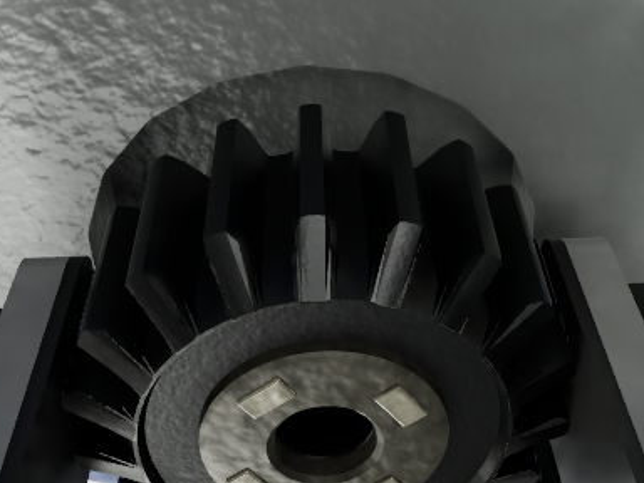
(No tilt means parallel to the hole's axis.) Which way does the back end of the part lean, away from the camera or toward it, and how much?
Toward the camera, 2 degrees.
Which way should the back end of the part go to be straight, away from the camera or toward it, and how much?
Away from the camera, 2 degrees.
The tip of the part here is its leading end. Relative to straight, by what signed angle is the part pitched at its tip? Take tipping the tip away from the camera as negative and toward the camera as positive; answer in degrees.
-2°
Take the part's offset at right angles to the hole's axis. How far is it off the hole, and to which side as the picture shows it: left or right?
1 mm to the right
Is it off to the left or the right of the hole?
right
